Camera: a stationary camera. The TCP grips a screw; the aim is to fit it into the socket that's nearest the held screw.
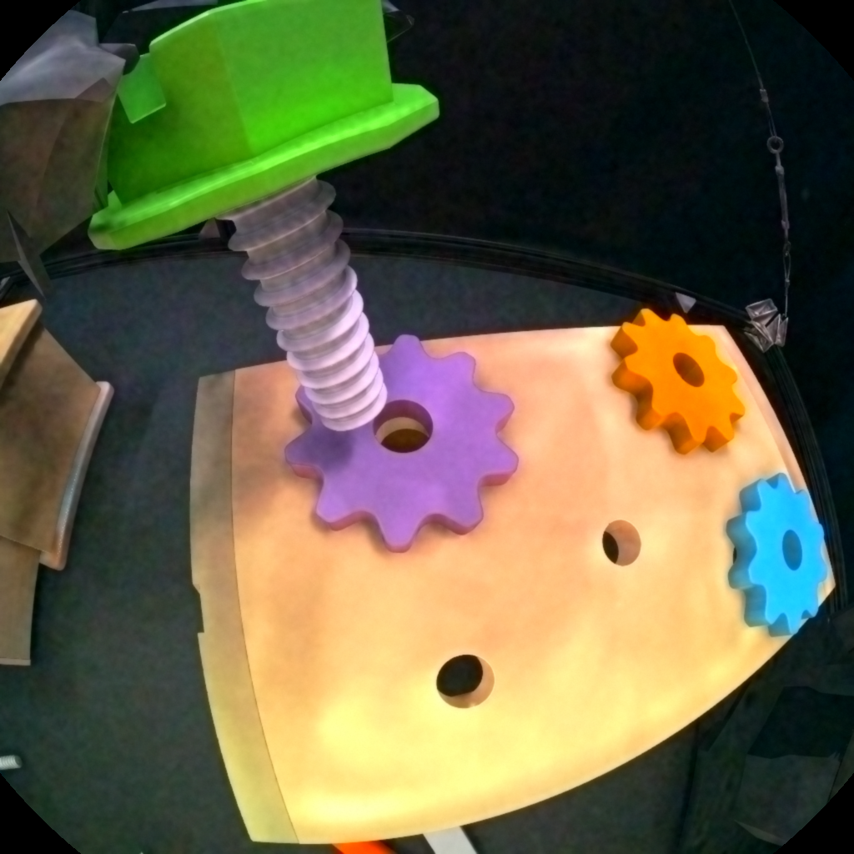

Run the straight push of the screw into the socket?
Not yet. Tilt the screw's top 8 degrees right and 4 degrees to the near side, pivoting on its bottom. Move the screw 10.1 mm right and 4.9 mm to the far side. Then guide it straight in.

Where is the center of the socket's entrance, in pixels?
(403, 425)

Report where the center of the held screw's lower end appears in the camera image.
(351, 409)

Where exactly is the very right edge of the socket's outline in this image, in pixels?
(432, 423)

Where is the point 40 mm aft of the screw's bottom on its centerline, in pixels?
(267, 201)

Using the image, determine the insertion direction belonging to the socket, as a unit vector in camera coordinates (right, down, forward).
[-0.08, 0.46, 0.88]

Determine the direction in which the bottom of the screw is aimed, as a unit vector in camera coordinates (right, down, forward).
[0.07, 0.50, 0.86]

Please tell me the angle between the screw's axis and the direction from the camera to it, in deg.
36 degrees

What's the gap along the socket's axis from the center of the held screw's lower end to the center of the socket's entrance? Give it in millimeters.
16.4 mm

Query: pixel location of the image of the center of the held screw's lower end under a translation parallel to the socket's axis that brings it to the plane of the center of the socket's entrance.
(358, 448)

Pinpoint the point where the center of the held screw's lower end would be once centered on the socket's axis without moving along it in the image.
(405, 383)

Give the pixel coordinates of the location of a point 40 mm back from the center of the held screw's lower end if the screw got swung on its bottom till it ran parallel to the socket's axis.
(319, 202)
